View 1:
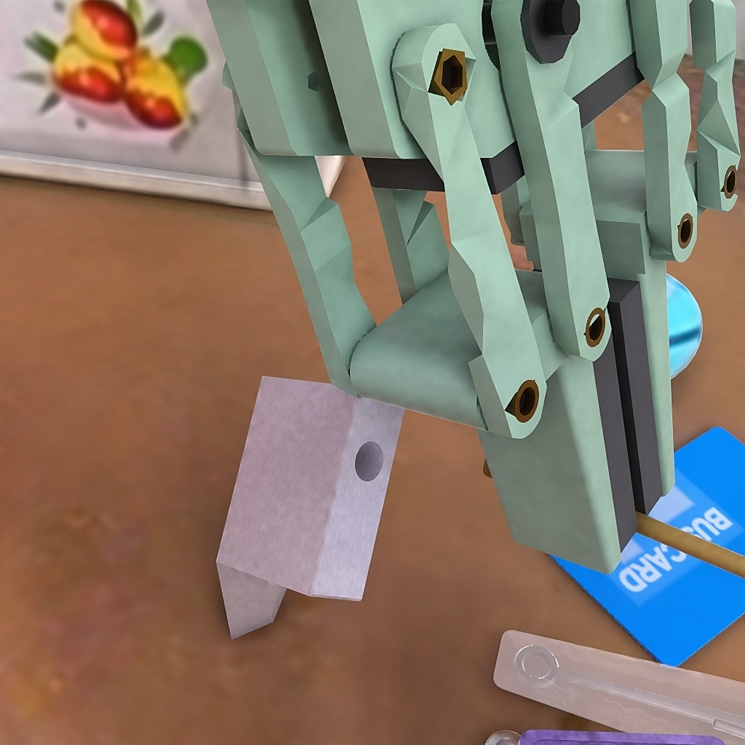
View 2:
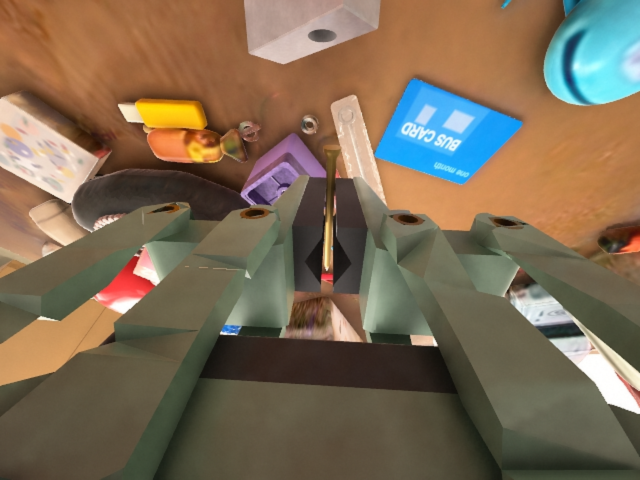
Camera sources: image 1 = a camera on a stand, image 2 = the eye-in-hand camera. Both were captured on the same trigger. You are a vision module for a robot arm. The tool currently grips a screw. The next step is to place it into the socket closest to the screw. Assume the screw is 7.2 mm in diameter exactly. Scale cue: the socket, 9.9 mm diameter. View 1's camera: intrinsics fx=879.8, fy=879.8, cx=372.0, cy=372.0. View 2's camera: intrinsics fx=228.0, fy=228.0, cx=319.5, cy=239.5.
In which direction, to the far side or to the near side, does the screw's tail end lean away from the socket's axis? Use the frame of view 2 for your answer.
Far side
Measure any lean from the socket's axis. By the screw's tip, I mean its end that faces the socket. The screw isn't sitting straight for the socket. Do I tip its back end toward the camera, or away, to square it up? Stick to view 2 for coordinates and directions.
Toward
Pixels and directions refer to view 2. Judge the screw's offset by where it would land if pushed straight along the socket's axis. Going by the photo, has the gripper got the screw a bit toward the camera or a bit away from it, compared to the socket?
A bit toward the camera, 3.1 mm.
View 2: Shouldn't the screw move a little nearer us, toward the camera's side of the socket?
No
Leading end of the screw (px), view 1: (492, 460)
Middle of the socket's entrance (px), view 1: (369, 461)
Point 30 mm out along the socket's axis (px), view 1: (466, 480)
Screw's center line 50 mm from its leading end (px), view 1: (720, 557)
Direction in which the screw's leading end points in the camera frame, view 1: [-0.77, -0.30, 0.56]
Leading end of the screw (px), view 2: (332, 147)
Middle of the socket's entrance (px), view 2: (322, 36)
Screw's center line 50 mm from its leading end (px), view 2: (327, 246)
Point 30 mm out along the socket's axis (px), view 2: (321, 133)
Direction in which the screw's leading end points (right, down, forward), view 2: [0.01, -0.79, -0.61]
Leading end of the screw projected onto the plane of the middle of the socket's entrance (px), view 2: (335, 32)
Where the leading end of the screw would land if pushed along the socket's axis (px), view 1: (376, 440)
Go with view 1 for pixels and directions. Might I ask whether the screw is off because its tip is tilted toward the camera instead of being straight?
Yes
